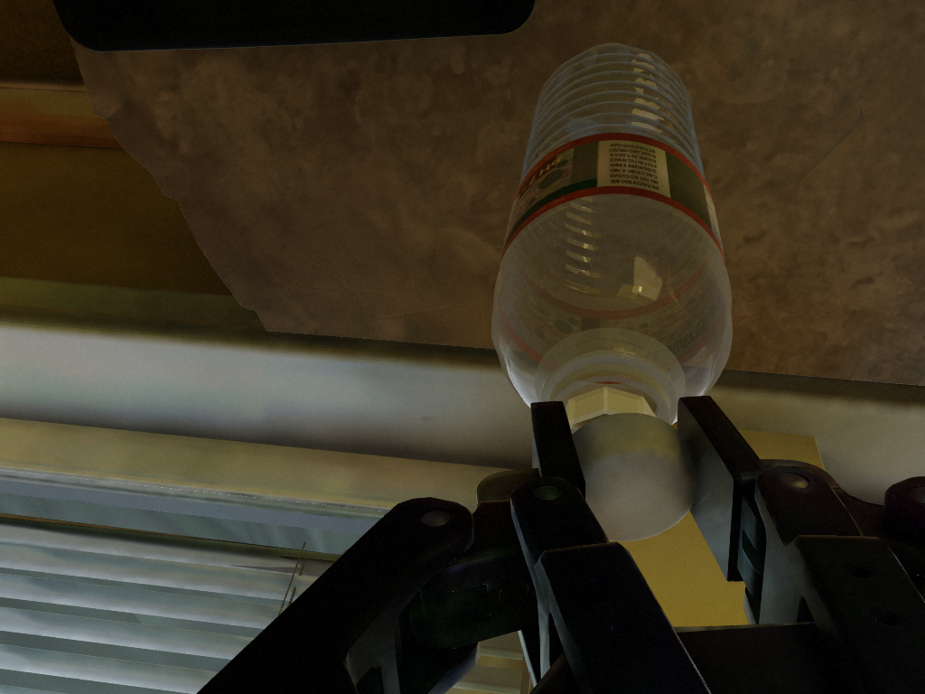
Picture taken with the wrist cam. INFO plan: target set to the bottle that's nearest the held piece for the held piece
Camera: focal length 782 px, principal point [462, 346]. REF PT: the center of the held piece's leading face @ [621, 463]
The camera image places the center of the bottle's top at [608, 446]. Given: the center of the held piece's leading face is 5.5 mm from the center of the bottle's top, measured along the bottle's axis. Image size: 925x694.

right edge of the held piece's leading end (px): [687, 458]
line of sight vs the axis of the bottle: 45°
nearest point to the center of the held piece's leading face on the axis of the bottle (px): [608, 464]
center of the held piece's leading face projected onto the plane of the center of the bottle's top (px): [621, 445]
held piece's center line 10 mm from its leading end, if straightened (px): [622, 498]
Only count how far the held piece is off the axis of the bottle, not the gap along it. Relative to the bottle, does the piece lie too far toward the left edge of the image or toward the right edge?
It lies too far toward the right edge.
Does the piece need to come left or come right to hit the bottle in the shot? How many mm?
Left, 3 mm
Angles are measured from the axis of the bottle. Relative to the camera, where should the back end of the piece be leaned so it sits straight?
Away from the camera
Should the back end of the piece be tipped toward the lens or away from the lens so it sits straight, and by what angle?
Away from the lens, 5°
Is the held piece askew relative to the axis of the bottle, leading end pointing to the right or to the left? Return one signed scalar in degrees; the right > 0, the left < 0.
-9
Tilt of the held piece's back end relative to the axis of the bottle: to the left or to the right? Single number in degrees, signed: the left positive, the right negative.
-9
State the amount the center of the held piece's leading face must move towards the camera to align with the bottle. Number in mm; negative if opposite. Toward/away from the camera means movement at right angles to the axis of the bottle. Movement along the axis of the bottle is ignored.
-1
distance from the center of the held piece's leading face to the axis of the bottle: 3 mm
